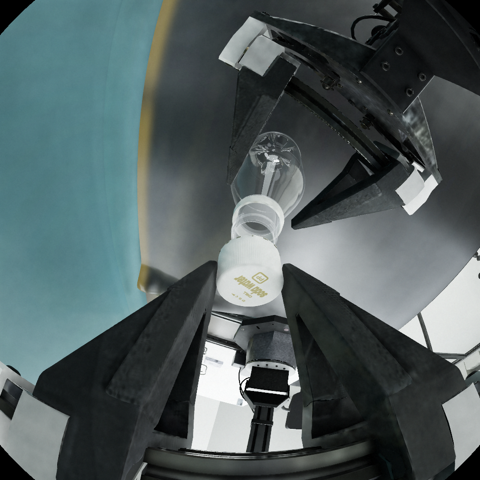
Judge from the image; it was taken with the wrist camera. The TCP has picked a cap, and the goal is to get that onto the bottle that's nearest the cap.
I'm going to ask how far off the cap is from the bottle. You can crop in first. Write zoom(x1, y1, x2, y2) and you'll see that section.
zoom(170, 190, 290, 310)
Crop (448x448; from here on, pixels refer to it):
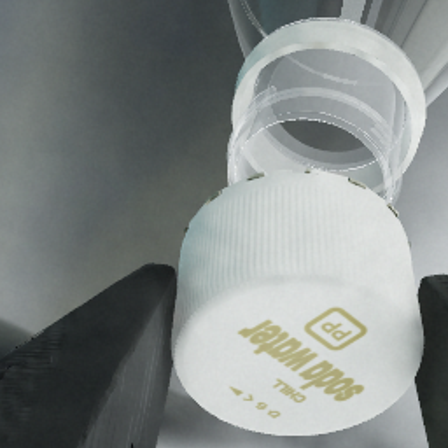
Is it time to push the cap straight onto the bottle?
Not yet. Tilt the cap's back end 10.7° left, pivoting on its leading end. Shift the cap 2.3 mm toward the camera. Then slide it straight on.
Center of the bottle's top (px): [309, 184]
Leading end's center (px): [295, 261]
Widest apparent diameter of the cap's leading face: 230 px
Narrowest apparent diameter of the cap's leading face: 172 px
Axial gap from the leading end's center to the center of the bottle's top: 14.1 mm
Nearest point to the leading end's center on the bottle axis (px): [292, 247]
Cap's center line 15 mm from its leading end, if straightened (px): [273, 343]
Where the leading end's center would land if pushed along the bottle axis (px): [311, 197]
